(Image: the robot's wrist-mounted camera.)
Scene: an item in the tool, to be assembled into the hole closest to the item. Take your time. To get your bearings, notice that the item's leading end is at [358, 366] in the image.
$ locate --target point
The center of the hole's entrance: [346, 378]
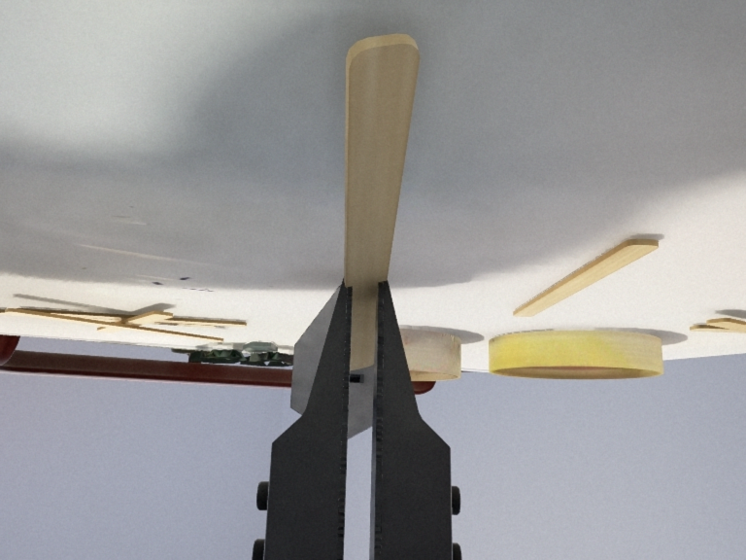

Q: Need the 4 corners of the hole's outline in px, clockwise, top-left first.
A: [331, 373], [360, 374], [360, 382], [331, 381]
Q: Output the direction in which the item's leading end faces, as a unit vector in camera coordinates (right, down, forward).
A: [-0.05, 0.46, 0.89]
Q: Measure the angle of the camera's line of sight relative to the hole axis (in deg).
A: 4°
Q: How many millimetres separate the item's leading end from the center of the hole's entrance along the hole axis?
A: Hard to tell from nearly end-on: probably 9 to 30 mm. A look from the side would settle it.
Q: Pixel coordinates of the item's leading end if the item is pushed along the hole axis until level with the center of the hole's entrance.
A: [357, 372]
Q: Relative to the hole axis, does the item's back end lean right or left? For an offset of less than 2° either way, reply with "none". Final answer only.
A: none
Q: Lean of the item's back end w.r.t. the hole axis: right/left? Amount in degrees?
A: 0°
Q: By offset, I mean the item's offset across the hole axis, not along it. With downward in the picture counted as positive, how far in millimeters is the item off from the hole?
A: -1.7 mm
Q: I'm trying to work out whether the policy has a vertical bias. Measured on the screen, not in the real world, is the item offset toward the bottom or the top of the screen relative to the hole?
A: Top
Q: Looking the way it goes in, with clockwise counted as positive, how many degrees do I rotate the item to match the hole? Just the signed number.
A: +15
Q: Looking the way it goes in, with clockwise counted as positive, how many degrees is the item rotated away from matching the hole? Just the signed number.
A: -15
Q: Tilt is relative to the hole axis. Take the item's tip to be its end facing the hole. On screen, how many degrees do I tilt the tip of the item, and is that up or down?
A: 14°, up
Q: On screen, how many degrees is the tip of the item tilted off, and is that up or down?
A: 14°, down
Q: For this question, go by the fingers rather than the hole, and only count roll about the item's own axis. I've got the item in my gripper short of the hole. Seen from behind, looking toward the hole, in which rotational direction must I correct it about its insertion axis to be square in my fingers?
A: Clockwise
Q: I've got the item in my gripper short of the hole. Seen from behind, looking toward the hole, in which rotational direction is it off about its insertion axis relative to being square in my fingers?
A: Counter-clockwise
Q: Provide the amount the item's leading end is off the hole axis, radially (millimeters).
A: 4.0 mm
